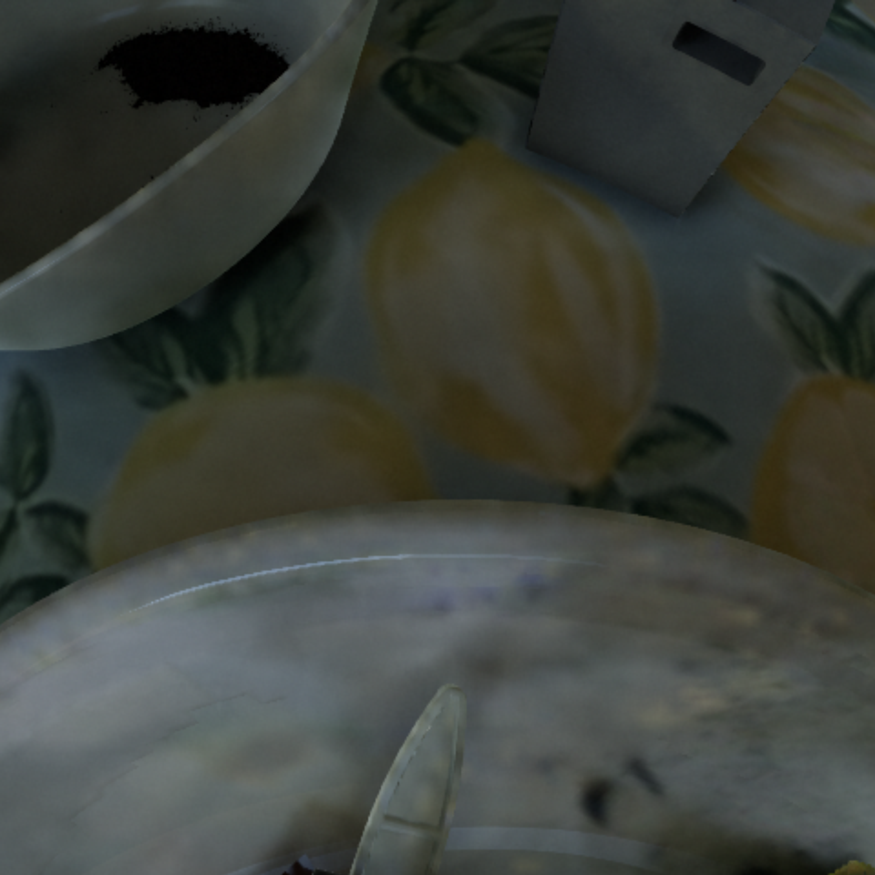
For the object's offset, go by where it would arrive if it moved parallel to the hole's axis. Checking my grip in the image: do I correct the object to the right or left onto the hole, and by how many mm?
Left, 5.0 mm
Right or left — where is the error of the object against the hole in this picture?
Right
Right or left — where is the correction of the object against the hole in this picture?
Left
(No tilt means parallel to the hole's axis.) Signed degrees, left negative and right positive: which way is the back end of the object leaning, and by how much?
+5°
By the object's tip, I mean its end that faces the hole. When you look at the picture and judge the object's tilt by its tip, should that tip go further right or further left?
The tip should go further right.
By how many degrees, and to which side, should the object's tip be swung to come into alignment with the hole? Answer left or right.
5 degrees, right
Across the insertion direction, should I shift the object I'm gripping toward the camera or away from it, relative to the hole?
I should shift it toward the camera.
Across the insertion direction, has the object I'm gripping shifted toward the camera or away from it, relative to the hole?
It has shifted away from the camera.
